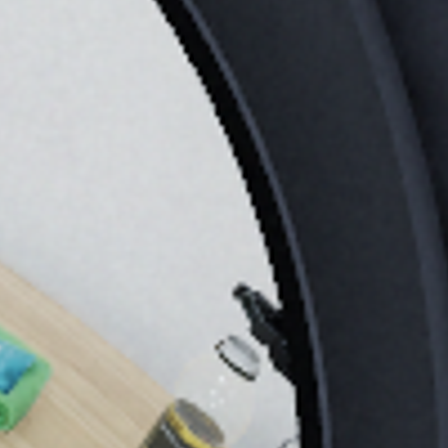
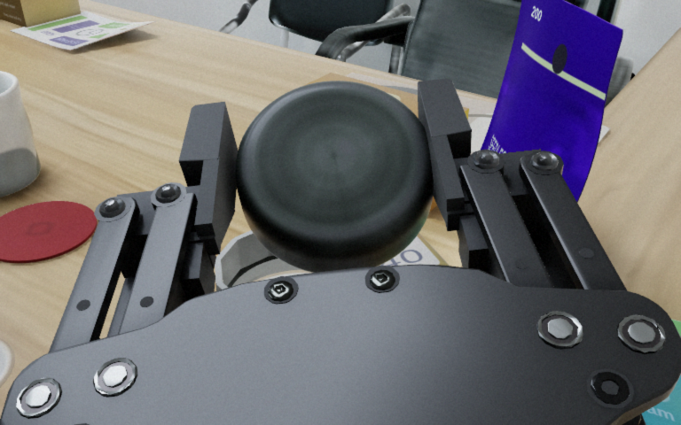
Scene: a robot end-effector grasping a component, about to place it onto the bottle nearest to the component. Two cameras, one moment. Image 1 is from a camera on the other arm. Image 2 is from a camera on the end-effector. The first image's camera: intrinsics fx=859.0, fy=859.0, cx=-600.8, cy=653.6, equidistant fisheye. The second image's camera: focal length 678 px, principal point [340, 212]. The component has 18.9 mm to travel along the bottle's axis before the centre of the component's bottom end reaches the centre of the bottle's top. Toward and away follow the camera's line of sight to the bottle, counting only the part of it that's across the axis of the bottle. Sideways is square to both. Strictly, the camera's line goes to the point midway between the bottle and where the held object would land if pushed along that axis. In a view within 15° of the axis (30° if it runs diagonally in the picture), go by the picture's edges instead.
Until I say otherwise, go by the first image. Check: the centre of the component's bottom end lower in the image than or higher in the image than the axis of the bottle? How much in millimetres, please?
7.1 mm higher
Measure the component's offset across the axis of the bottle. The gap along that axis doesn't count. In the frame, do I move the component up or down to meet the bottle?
down
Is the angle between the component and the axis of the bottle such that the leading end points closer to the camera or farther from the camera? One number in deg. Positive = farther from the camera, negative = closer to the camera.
-16
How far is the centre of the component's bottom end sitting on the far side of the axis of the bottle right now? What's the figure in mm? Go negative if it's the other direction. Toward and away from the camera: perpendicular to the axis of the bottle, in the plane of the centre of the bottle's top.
7.8
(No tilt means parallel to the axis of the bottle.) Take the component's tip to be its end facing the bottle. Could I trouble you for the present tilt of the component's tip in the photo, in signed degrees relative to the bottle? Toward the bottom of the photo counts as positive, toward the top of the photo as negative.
-28°
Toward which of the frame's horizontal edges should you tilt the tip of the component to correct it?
Toward the bottom edge
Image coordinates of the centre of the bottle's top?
[244, 348]
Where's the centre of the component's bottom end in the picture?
[249, 321]
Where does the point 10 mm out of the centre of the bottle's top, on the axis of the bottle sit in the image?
[250, 338]
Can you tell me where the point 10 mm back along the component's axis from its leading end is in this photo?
[258, 316]
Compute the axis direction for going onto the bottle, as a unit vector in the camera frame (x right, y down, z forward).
[0.05, 0.56, 0.82]
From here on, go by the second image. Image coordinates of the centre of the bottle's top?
[291, 262]
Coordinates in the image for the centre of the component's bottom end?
[336, 186]
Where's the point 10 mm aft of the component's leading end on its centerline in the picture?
[334, 162]
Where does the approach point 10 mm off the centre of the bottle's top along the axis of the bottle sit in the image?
[289, 226]
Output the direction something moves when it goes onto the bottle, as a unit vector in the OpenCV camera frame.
[0.00, 0.85, 0.53]
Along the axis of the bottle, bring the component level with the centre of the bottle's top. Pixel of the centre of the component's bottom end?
[336, 257]
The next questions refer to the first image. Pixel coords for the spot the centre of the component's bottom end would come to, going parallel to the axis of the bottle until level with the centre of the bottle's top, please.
[238, 340]
